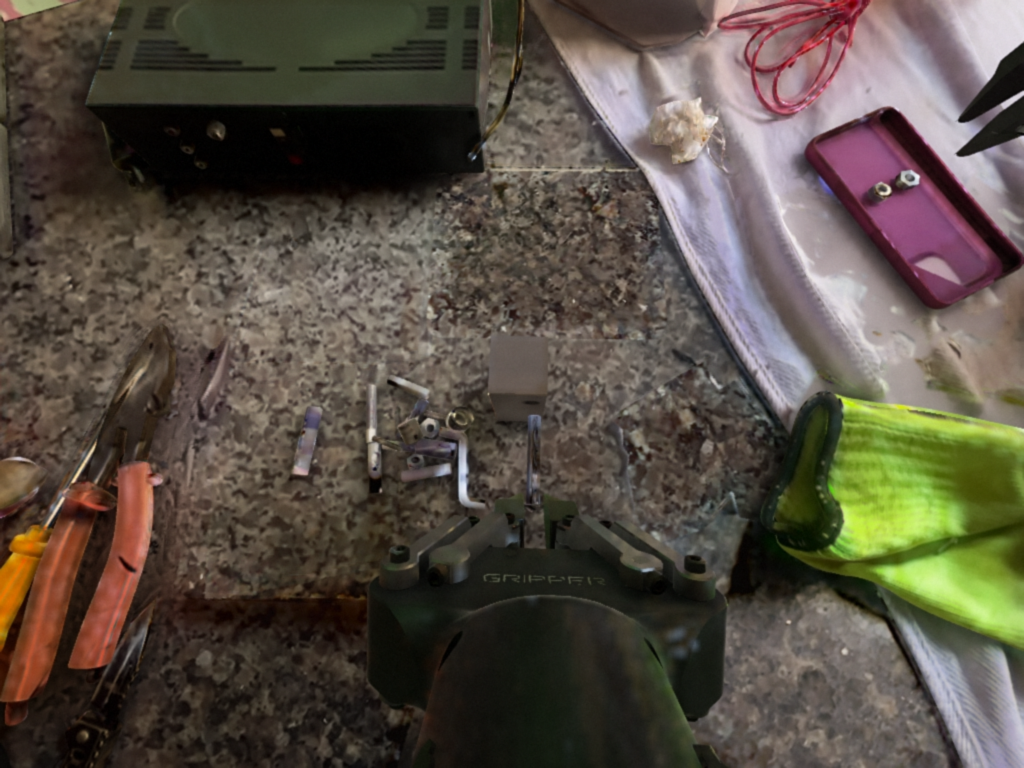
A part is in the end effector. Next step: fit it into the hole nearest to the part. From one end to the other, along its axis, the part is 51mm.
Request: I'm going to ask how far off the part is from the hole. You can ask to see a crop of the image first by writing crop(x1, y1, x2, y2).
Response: crop(480, 370, 580, 470)
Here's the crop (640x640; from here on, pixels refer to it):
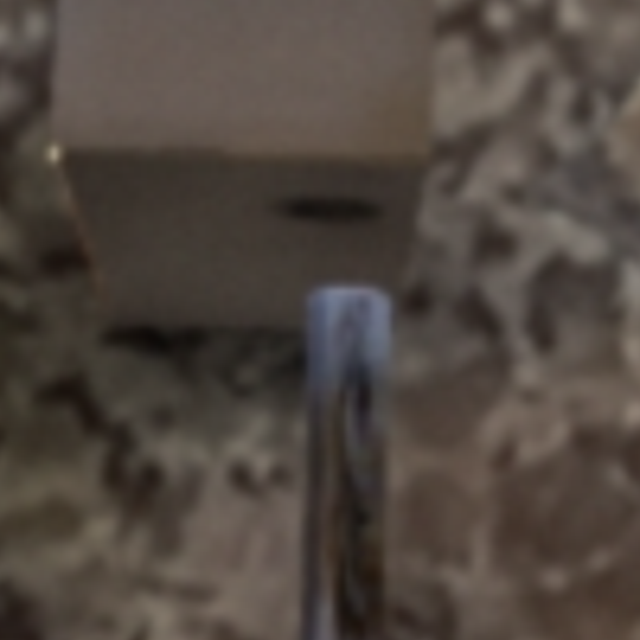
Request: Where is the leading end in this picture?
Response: [349, 294]
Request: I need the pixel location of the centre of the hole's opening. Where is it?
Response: [326, 210]
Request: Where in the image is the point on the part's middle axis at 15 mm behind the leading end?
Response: [346, 469]
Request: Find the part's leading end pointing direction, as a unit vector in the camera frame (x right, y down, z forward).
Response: [0.03, -0.97, 0.26]
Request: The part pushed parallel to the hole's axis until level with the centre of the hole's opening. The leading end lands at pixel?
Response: [351, 217]
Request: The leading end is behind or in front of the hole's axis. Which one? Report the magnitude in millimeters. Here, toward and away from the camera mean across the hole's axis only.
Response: Hard to tell from this view: somewhere between 7.0 mm in front and 4.0 mm behind. A closer look or another angle would help.
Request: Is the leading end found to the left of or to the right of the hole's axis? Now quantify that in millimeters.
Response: right, 2.2 mm
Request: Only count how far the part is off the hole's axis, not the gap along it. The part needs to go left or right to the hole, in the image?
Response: Left
